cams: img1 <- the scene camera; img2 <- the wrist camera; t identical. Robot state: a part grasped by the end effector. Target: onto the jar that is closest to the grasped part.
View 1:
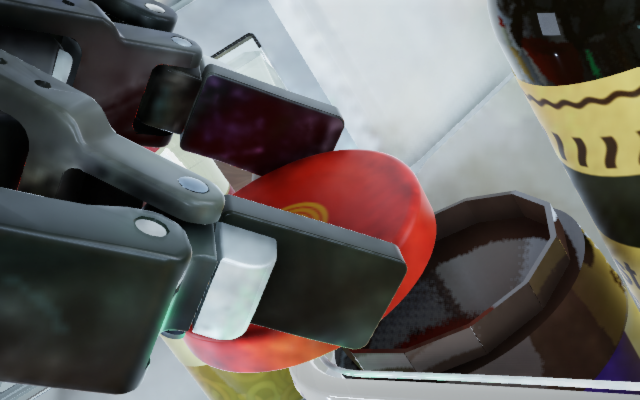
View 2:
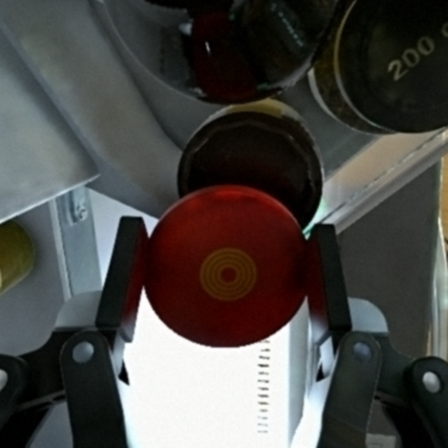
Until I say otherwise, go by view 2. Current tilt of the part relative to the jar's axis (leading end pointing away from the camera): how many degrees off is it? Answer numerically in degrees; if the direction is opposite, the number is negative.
7
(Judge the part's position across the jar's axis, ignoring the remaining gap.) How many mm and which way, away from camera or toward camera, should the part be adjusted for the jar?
26.8 mm toward the camera.
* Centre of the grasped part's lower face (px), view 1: (305, 268)
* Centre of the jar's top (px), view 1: (438, 266)
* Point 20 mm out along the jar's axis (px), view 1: (396, 195)
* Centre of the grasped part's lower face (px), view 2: (228, 262)
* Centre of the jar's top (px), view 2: (246, 190)
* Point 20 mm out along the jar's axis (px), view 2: (240, 205)
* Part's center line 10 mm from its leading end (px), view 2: (228, 273)
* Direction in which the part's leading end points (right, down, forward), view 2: [-0.08, -0.21, 0.97]
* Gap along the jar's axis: 13.7 mm
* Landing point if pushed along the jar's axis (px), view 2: (233, 248)
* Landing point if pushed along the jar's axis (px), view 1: (335, 313)
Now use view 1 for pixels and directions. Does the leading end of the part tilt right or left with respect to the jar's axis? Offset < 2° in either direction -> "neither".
Left
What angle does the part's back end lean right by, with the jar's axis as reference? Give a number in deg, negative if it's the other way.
3
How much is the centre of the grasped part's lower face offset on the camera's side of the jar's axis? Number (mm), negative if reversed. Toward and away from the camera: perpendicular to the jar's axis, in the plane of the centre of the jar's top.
-7.4
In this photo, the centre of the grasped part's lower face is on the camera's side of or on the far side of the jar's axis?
Far side
